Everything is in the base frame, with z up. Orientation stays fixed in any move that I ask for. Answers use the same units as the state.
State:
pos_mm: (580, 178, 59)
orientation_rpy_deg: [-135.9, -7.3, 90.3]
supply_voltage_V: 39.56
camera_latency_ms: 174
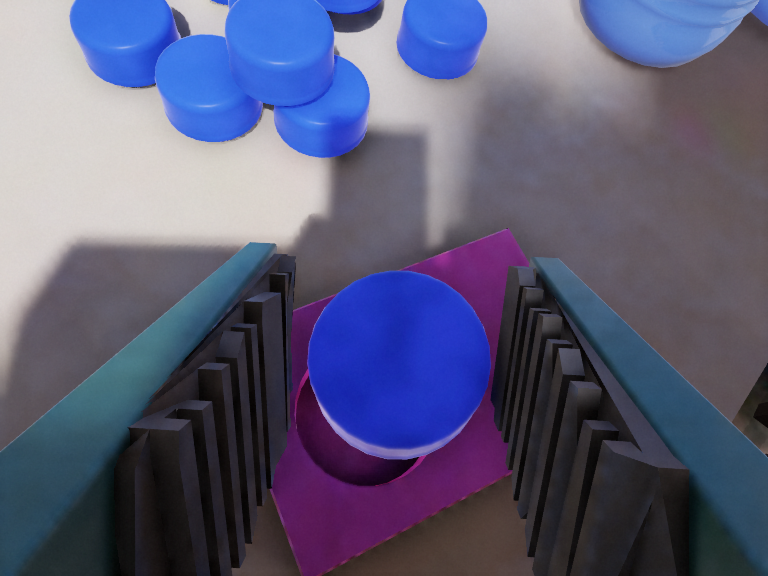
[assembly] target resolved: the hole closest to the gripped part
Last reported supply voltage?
39.56 V
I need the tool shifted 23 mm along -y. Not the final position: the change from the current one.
(0, -23, 0)
